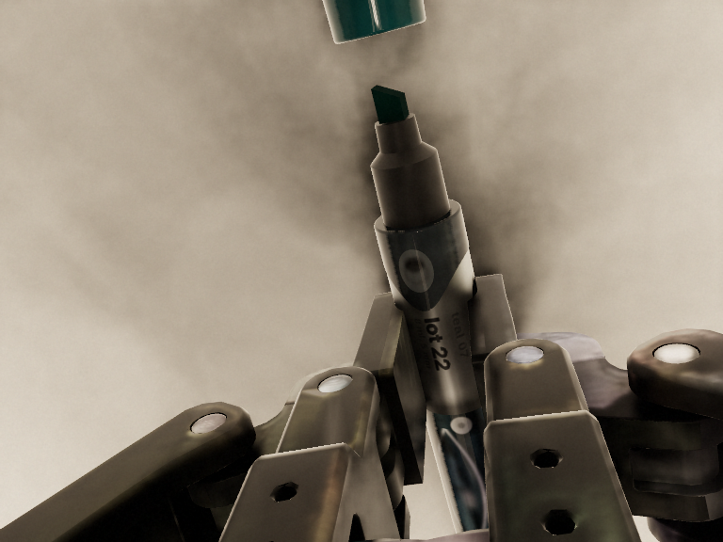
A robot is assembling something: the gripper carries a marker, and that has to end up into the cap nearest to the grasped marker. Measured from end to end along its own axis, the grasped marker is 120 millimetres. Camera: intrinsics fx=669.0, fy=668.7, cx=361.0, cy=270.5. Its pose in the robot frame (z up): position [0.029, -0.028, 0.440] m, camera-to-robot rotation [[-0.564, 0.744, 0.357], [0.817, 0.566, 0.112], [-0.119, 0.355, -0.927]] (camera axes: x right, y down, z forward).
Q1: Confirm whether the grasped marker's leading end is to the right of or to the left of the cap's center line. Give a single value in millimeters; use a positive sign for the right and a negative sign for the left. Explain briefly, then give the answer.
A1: Leading end at x=381, y=85, cap at x=380, y=32
Gap along the axis ≈ 8.2 mm
Pushed straight in, it lands at x=370, y=35
Its miss has a component of 9.8 px to the left
Scale that way ≈ 5.87 px/mm
Offset = 9.8 / 5.87 = 1.7 mm
=> -1.7
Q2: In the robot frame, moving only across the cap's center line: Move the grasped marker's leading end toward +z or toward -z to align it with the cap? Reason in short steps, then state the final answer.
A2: Move to the right ≈ 1.7 mm, along [-0.74, 0.66, -0.10]
Move further from the camera ≈ 5.4 mm, along [0.06, -0.08, -0.99]
z: 1.7 × -0.1 + 5.4 × -0.99 = -5.5 mm
=> -z
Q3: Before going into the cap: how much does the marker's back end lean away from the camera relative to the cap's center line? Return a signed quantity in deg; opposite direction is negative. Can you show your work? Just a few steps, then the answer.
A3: Leading end at x=381, y=85
50 mm back along its center line: x=440, y=334
If it were straight, that would be at x=438, y=340
The difference has a component of 5.4 px further from the camera
At about 2.28 px/mm, that's 5.4 / 2.28 = 2.4 mm
Its back end leans asin(2.4 / 50) = 3° that way, so its leading end points nearer to the camera
=> 3
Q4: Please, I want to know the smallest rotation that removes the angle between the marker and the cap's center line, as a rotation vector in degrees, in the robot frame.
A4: [2, -2, 0]
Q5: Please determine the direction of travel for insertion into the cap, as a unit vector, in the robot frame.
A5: [-0.67, -0.74, 0.02]
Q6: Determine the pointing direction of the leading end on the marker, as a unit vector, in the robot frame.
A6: [-0.66, -0.75, 0.07]
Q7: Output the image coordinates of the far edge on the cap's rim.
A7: x=379, y=32
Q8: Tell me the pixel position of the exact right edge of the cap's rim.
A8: x=418, y=23
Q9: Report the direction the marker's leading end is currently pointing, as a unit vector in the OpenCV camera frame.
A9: [-0.25, -0.89, -0.38]
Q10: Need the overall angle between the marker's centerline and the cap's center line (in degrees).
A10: 3°
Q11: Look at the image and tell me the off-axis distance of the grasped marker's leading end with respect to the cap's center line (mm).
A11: 5.7 mm
